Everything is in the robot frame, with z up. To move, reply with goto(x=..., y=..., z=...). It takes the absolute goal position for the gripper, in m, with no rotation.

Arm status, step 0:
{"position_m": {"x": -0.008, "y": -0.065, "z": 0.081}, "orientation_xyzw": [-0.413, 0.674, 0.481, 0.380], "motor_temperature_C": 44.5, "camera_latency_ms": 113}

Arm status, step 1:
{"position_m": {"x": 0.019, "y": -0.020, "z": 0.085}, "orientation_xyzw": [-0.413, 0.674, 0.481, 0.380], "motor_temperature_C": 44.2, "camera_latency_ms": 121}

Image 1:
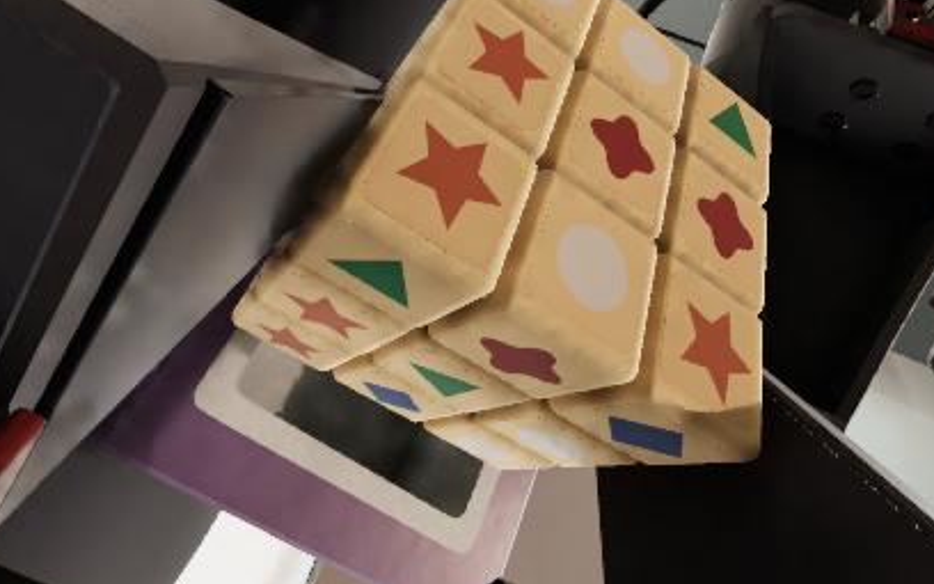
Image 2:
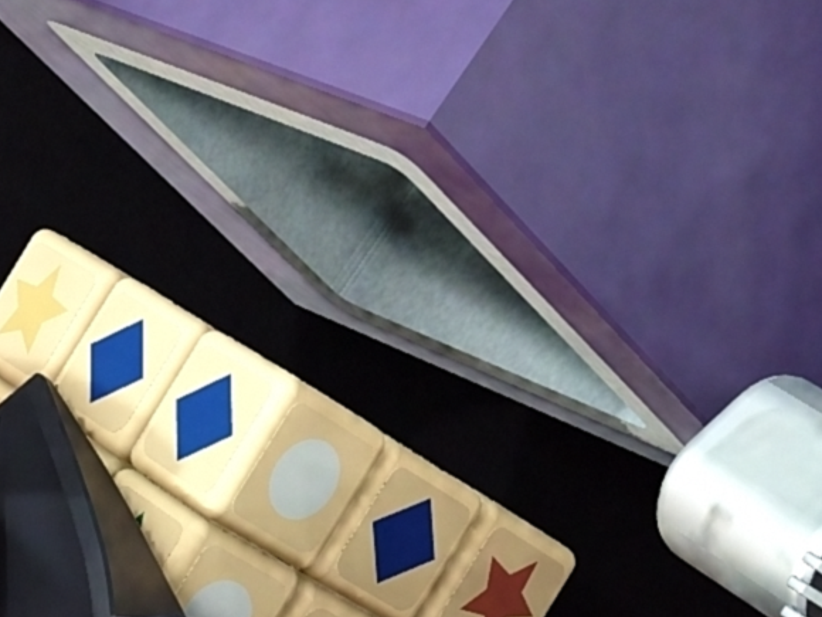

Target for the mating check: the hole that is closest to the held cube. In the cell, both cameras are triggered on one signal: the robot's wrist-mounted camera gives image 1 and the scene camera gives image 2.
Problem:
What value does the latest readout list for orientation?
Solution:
[-0.413, 0.674, 0.481, 0.380]
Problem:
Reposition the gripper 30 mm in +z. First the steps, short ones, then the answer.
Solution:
Now at {"x": 0.019, "y": -0.020, "z": 0.085}
Move by {"x": 0.000, "y": 0.000, "z": 0.030}
x: 0.019 + 0.000 = 0.019
y: -0.020 + 0.000 = -0.020
z: 0.085 + 0.030 = 0.115
So: goto(x=0.019, y=-0.020, z=0.115)
